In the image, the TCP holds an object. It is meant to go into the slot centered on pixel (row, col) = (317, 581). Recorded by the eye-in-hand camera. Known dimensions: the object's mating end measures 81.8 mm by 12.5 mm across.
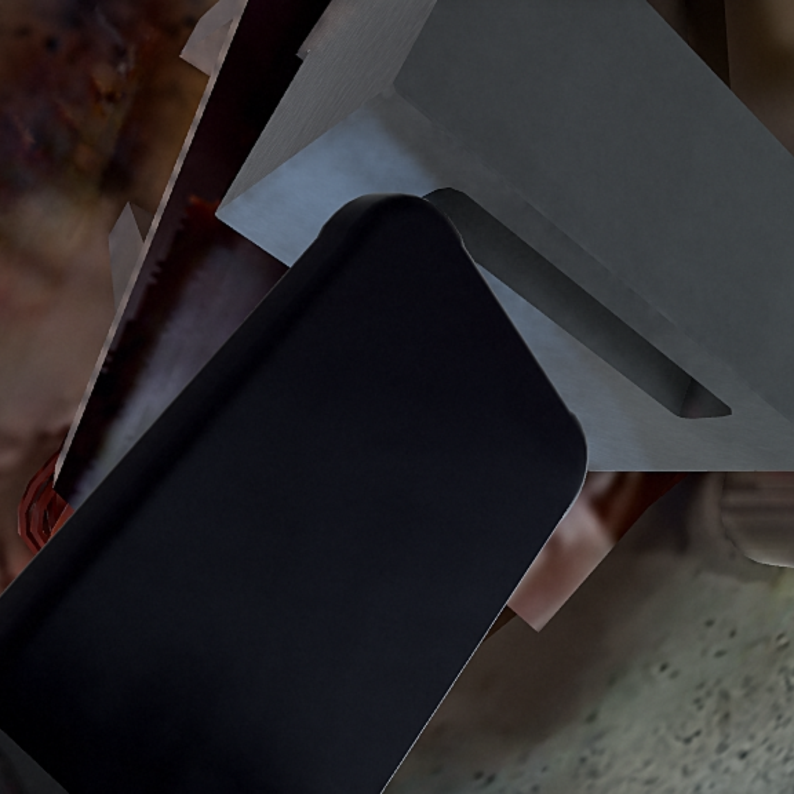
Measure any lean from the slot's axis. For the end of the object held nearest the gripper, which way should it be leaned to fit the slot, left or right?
right
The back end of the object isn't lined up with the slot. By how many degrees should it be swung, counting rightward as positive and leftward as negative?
+12°
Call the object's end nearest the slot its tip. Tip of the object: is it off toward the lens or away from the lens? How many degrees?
Away from the lens, 2°
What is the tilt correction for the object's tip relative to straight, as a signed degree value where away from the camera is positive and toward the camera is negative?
-2°
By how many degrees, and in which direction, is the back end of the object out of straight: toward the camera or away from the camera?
2°, toward the camera
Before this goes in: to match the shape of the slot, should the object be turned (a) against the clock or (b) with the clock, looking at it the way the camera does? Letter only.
a
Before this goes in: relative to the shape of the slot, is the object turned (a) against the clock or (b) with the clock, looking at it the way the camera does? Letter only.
b
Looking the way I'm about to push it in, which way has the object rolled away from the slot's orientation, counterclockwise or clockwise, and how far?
Clockwise, 16°.
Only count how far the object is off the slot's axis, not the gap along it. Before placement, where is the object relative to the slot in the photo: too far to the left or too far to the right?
It's too far to the left.
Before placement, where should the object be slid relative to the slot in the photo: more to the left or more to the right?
It should be slid more to the right.
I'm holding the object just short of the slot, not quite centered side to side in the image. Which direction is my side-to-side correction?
Rightward.
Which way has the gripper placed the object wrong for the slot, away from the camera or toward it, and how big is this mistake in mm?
Toward the camera, 12 mm.
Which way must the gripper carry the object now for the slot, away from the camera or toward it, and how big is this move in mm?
Away from the camera, 12 mm.
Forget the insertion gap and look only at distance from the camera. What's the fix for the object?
Move it away from the camera.
